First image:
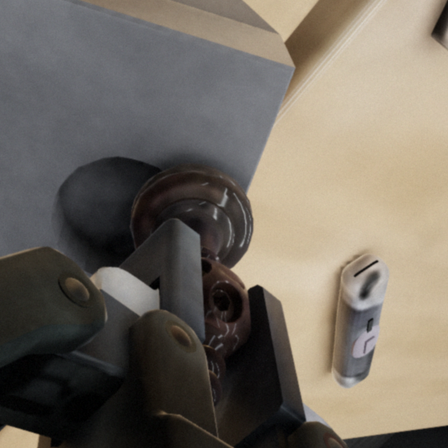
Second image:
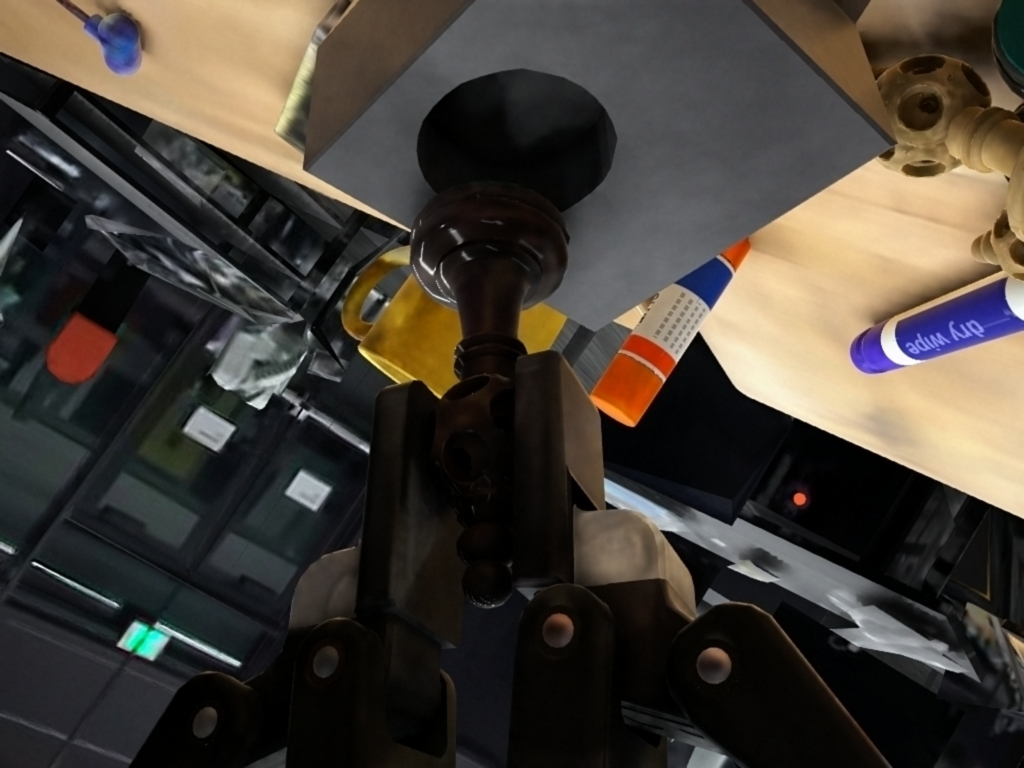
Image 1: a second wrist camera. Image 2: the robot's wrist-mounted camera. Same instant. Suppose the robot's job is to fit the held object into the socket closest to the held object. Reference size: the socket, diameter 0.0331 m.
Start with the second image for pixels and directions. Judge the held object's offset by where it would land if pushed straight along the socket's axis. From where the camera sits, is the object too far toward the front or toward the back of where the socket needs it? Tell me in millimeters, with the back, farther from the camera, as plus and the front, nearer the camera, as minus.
+16.9 mm
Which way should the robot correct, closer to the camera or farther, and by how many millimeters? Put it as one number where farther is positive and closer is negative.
-16.9 mm
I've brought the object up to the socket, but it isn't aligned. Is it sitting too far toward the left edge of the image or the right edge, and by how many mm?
The left edge, 5.2 mm
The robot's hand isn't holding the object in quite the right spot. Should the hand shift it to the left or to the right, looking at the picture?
It should shift it to the right.
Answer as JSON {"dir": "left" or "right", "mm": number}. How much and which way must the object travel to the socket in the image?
{"dir": "right", "mm": 5.2}
